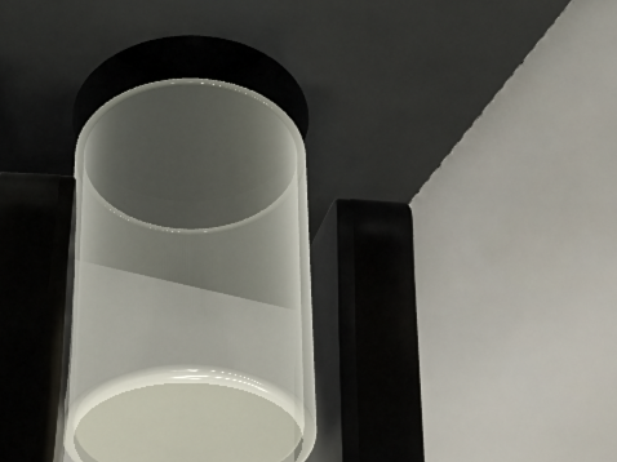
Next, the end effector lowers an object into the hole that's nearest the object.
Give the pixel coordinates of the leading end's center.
(190, 160)
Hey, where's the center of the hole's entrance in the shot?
(190, 124)
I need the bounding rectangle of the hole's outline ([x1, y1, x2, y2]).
[72, 36, 308, 200]
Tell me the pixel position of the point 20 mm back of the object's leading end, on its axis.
(189, 317)
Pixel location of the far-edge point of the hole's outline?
(190, 201)
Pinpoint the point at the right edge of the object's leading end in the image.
(305, 160)
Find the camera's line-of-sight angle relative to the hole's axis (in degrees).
45.6
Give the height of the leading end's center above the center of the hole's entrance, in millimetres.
2.9
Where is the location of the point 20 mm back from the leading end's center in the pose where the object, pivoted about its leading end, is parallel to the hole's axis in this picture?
(190, 318)
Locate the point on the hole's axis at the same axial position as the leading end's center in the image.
(190, 144)
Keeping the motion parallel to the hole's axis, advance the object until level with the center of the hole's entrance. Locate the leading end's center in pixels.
(190, 139)
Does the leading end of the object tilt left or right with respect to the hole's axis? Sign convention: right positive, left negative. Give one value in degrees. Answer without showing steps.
+0.1
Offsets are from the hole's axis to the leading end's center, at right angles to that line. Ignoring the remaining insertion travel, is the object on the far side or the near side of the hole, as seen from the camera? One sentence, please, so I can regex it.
It is on the far side.
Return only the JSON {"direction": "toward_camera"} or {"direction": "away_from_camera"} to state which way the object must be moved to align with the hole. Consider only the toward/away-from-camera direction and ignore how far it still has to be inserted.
{"direction": "toward_camera"}
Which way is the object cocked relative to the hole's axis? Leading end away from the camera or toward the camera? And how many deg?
0.3 degrees away
